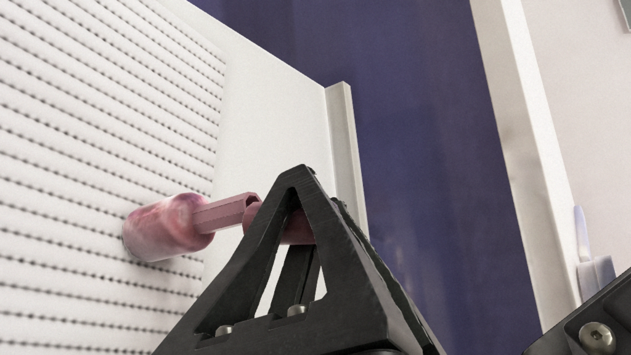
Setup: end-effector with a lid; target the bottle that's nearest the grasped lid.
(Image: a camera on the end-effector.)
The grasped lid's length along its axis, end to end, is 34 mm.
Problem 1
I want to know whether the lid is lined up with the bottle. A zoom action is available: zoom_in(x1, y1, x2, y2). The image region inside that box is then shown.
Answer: zoom_in(180, 160, 310, 290)
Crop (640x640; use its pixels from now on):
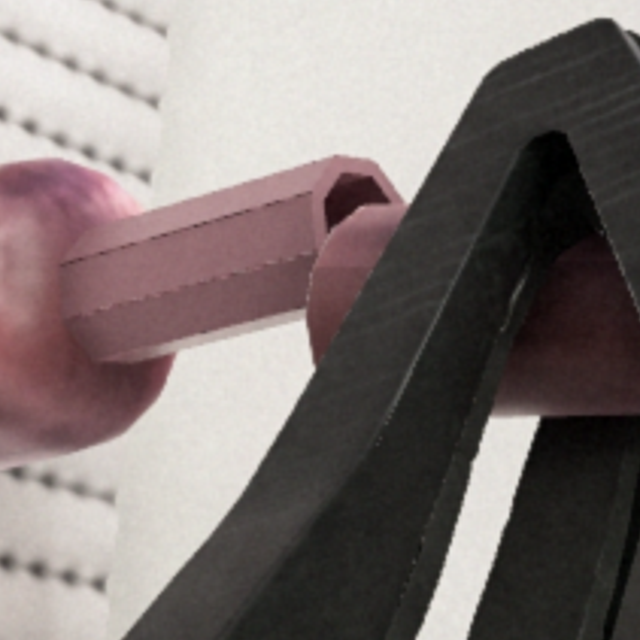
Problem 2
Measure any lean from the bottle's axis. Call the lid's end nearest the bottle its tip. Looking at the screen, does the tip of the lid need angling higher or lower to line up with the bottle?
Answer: Lower
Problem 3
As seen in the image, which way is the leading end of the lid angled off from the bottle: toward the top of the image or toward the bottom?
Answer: top
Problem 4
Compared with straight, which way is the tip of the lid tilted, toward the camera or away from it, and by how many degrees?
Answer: Away from the camera, 2°
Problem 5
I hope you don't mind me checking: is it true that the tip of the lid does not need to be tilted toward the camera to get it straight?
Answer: No
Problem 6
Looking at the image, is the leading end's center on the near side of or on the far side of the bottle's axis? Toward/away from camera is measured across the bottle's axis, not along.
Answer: near side
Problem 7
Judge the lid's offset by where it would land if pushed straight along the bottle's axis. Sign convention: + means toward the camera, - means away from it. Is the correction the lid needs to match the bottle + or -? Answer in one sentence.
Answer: The correction is -.
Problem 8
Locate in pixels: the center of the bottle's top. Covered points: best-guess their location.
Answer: (362, 226)
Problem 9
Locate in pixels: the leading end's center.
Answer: (371, 311)
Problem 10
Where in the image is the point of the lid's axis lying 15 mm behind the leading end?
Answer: (528, 307)
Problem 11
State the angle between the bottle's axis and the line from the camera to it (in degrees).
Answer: 50 deg
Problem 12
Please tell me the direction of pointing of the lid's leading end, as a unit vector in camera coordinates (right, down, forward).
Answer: [-0.84, 0.07, 0.54]
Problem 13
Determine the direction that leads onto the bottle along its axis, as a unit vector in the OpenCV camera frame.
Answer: [-0.82, 0.24, 0.52]
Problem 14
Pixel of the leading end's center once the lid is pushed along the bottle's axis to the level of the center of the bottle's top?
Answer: (314, 326)
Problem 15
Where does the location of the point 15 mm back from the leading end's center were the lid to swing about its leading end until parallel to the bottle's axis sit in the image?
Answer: (525, 273)
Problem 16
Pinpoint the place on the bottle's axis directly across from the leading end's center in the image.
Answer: (417, 211)
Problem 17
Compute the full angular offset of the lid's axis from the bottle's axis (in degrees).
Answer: 10 deg
